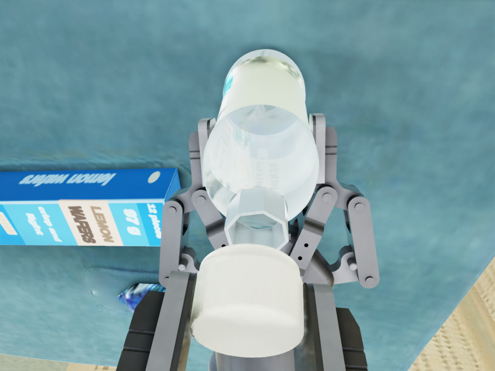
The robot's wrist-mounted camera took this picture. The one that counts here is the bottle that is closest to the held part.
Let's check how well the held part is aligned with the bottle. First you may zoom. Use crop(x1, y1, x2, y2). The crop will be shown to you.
crop(110, 91, 390, 371)
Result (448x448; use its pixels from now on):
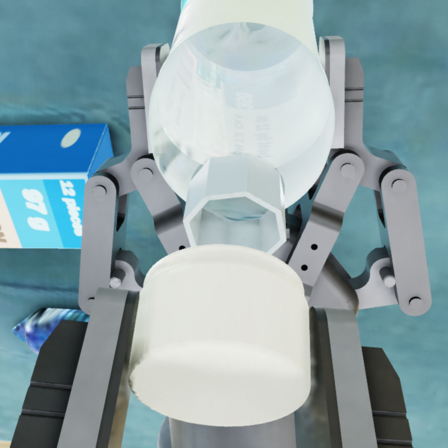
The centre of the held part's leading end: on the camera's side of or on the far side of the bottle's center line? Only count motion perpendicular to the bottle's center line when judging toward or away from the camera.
Camera's side
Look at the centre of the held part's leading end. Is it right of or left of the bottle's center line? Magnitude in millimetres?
1.7 mm left
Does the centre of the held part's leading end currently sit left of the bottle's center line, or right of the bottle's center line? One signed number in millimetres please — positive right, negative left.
-1.7
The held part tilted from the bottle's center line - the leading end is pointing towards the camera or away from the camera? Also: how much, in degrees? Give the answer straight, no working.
7° towards
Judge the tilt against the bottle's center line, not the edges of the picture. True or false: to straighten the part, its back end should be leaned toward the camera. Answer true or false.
true
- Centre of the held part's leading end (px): (223, 292)
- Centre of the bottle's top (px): (234, 231)
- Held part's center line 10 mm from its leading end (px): (221, 341)
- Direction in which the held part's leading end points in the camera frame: [0.05, -0.68, 0.73]
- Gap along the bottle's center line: 29.5 mm
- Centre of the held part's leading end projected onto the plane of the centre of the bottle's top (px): (230, 191)
